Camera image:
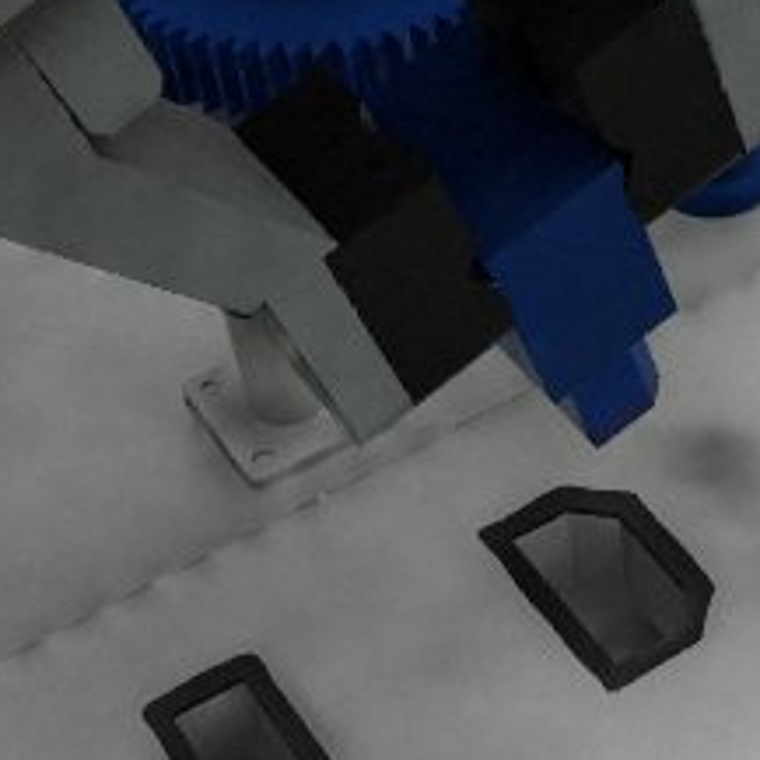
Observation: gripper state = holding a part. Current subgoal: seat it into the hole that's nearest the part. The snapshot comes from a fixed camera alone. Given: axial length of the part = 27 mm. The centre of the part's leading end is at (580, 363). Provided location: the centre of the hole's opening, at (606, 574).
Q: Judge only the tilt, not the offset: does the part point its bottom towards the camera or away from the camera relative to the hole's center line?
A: Away
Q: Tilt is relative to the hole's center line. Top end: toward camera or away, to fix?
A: away
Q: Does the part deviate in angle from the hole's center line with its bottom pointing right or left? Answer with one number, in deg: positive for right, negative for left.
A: 13
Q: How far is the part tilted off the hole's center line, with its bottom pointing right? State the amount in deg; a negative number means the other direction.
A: 13
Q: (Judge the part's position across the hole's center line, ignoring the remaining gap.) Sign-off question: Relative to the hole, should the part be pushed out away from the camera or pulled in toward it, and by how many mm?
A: In toward the camera, 3.9 mm
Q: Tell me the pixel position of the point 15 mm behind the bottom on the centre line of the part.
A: (524, 245)
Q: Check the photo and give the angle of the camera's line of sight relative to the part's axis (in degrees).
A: 41
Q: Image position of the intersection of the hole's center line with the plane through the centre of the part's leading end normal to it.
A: (588, 396)
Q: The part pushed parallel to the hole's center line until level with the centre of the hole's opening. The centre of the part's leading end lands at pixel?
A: (598, 542)
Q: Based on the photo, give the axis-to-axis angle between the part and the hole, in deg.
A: 14
